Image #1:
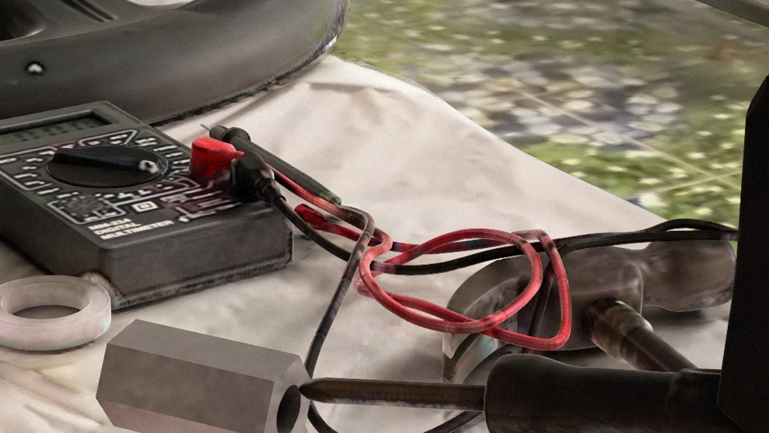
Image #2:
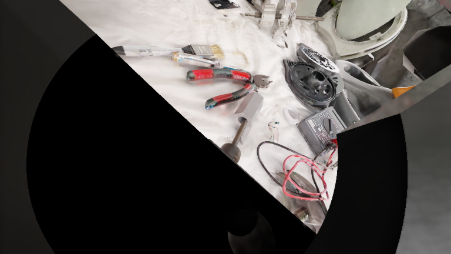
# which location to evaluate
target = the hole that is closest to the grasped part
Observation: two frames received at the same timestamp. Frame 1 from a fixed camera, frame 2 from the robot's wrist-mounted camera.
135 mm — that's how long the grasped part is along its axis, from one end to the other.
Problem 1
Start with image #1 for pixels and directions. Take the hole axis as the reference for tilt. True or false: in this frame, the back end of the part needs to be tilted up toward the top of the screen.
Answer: False
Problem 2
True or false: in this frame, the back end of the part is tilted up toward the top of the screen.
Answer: True
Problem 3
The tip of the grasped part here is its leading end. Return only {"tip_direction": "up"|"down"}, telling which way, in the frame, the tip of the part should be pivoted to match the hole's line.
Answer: {"tip_direction": "up"}
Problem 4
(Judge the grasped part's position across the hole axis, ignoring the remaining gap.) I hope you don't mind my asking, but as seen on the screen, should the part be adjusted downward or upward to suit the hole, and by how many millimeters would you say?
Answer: Downward, 5.5 mm
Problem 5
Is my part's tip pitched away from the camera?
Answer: Yes.
